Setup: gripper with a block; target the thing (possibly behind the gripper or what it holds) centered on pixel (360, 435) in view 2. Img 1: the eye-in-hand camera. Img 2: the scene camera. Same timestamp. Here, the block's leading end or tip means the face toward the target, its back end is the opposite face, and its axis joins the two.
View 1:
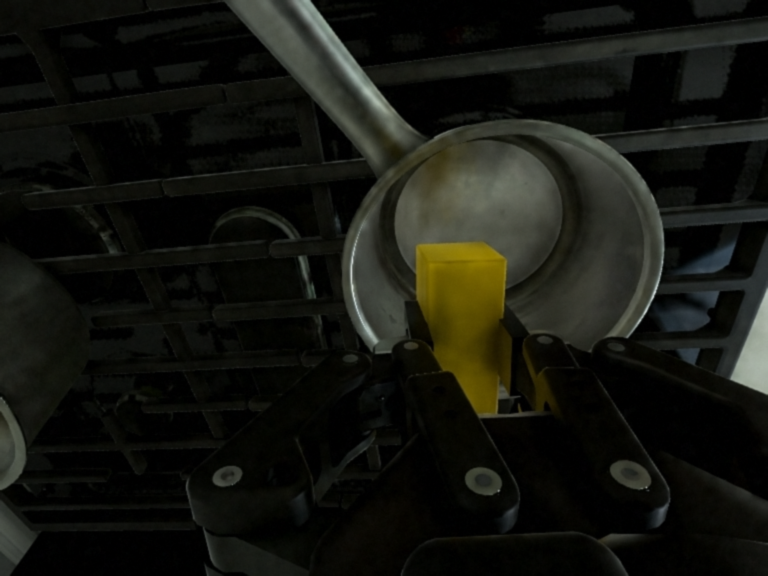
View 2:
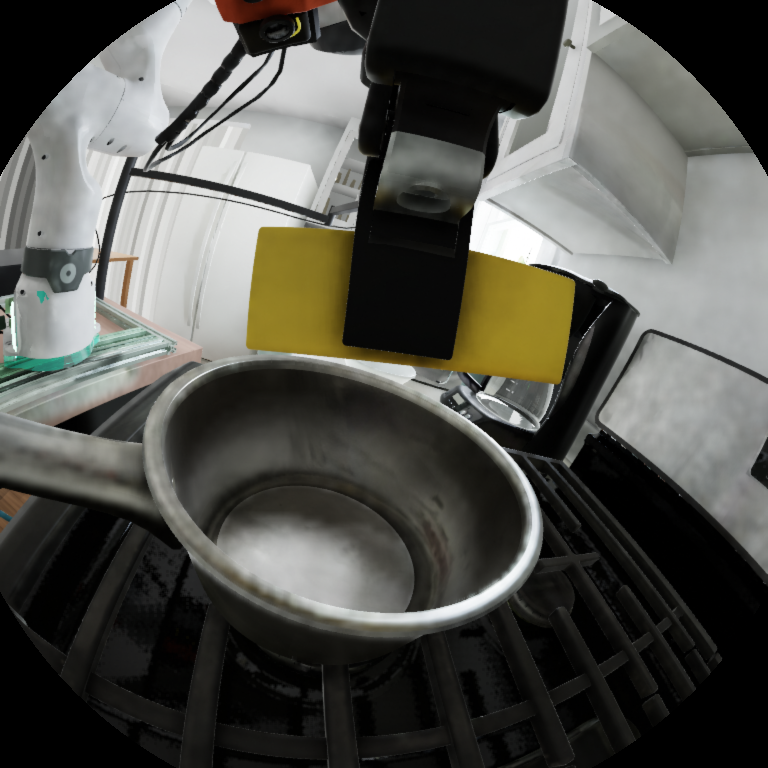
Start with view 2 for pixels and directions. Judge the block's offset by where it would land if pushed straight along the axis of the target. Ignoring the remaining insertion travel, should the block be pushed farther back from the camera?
Yes.
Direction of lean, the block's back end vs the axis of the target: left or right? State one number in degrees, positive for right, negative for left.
-14
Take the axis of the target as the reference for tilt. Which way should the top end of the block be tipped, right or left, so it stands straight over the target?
It should be tipped right.
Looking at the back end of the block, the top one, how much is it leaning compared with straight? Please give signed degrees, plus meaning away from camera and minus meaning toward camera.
+5°
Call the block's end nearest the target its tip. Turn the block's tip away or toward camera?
away
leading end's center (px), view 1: (448, 332)
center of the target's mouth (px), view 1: (495, 283)
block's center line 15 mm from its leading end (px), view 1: (456, 348)
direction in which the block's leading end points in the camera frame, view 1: [-0.06, -0.31, 0.95]
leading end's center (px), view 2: (409, 359)
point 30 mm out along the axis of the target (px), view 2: (388, 363)
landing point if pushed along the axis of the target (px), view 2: (360, 476)
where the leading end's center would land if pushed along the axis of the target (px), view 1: (443, 284)
